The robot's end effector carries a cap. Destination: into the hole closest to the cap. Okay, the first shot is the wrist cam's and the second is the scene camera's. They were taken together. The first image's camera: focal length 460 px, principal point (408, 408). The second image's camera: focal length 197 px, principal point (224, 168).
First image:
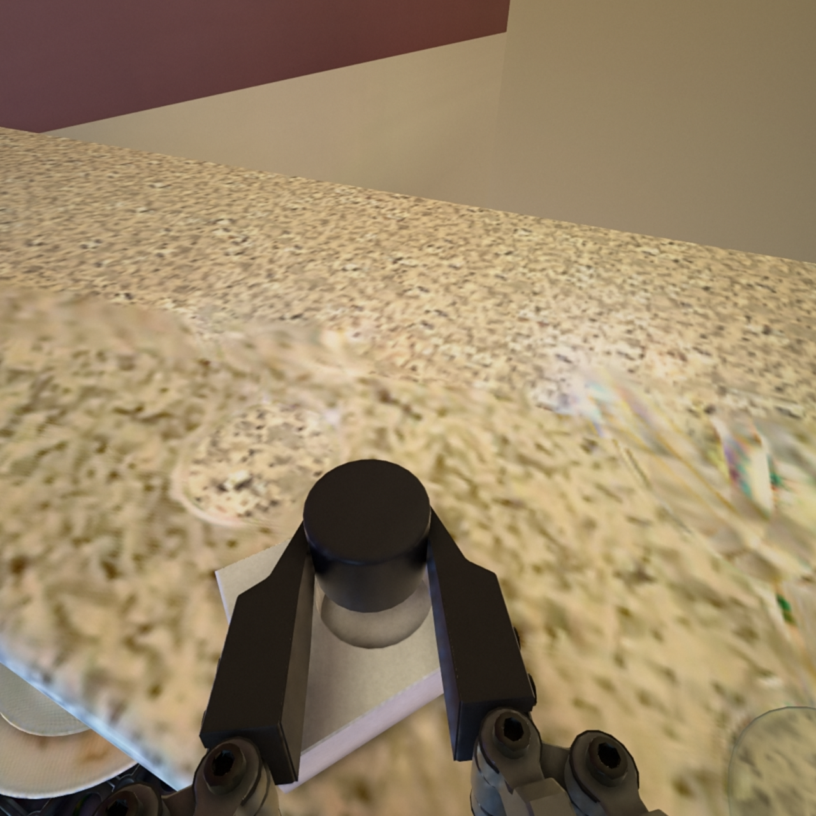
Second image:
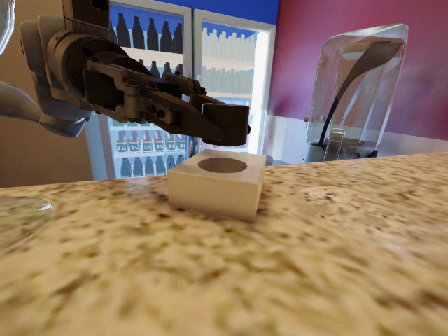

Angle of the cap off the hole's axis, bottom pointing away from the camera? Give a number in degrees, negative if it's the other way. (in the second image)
1
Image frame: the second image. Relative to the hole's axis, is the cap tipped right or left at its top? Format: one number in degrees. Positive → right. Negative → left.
1
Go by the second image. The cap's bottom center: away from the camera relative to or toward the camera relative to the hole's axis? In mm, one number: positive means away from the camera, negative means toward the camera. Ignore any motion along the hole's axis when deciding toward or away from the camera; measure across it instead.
0.4
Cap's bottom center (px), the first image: (370, 557)
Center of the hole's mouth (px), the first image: (375, 586)
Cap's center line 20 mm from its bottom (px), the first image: (367, 513)
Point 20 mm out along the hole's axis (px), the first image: (372, 551)
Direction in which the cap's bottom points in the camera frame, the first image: [-0.01, 0.75, 0.66]
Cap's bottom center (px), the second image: (224, 140)
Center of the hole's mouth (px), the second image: (222, 164)
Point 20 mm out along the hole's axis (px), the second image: (223, 136)
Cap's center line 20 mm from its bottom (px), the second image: (225, 110)
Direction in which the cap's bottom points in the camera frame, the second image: [-0.05, 0.94, 0.33]
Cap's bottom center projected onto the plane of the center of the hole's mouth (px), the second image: (223, 164)
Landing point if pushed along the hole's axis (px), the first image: (373, 586)
